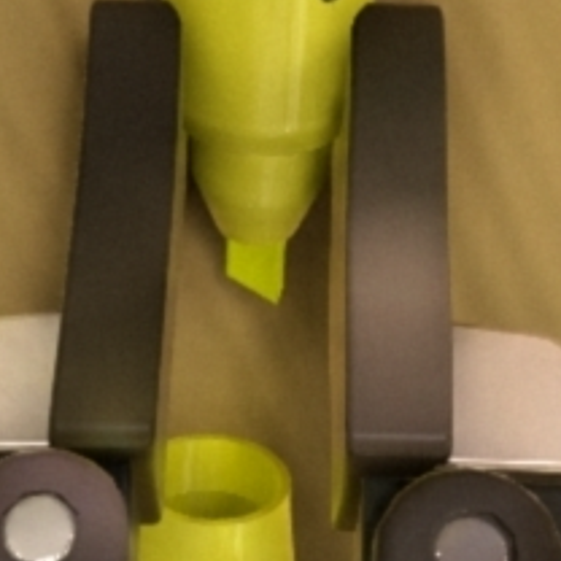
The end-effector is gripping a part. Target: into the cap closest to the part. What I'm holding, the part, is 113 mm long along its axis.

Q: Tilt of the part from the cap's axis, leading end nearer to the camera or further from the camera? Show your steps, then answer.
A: Leading end at [264, 293]
20 mm back along its center line: [273, 105]
If it were straight, that would be at [276, 86]
The difference has a component of 15.5 px nearer to the camera
At about 4.37 px/mm, that's 15.5 / 4.37 = 3.5 mm
Its rear end leans asin(3.5 / 20) = 10° that way, so its leading end points further from the camera
Answer: Further
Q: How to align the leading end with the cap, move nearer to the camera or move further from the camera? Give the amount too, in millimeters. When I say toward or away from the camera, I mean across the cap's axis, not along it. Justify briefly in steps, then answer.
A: Leading end at [264, 293], cap at [211, 477]
Gap along the axis ≈ 18.3 mm
Pushed straight in, it lands at [254, 462]
Its miss has a component of 18.3 px further from the camera
Scale that way ≈ 6.07 px/mm
Offset = 18.3 / 6.07 = 3.0 mm
Answer: Nearer, 3.0 mm
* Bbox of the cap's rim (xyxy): [142, 439, 281, 519]
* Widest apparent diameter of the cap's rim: 139 px
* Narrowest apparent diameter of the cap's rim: 80 px
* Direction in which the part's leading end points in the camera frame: [-0.01, 0.81, 0.58]
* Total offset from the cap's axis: 4.9 mm
